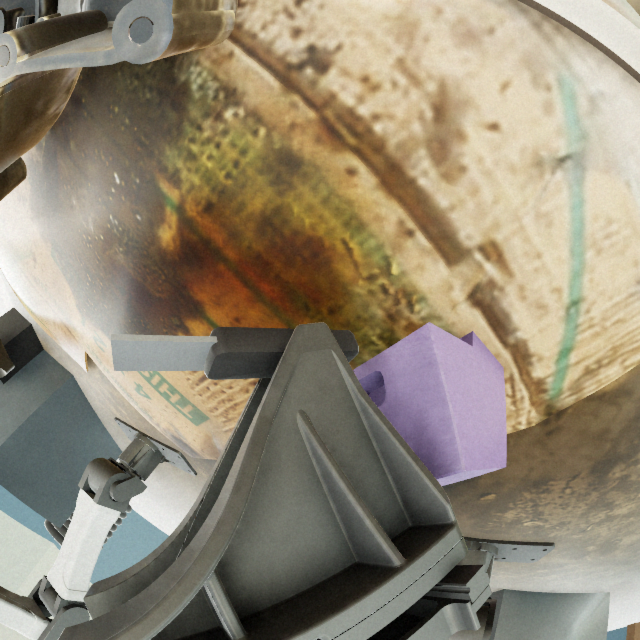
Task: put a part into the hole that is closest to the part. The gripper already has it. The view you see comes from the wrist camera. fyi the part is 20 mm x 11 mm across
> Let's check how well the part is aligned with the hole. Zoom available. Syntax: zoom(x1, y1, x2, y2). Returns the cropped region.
zoom(210, 190, 480, 460)
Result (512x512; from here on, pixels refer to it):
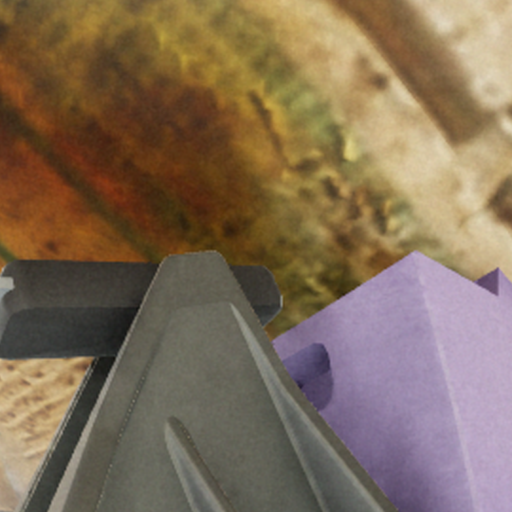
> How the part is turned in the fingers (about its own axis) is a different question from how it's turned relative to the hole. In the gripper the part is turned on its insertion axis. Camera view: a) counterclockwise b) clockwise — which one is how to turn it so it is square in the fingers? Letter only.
b
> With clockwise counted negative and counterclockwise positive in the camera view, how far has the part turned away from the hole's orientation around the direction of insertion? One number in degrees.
+4°
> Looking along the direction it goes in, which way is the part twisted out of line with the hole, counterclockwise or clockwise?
It's twisted 4° counterclockwise out of line.
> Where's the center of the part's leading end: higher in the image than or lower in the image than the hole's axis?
higher
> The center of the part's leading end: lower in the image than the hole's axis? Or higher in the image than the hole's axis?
higher
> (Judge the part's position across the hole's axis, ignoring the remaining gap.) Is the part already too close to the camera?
No
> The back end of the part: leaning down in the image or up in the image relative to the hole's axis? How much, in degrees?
16 degrees down
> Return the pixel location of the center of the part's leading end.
(259, 307)
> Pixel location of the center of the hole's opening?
(290, 389)
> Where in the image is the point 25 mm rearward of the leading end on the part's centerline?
(155, 310)
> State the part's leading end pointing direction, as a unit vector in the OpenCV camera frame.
[0.84, 0.04, 0.55]
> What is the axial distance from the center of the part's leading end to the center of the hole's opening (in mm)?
13
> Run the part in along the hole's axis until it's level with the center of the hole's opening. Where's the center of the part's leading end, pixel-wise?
(302, 322)
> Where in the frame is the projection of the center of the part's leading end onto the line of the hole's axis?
(246, 378)
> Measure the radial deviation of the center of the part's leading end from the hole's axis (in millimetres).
15
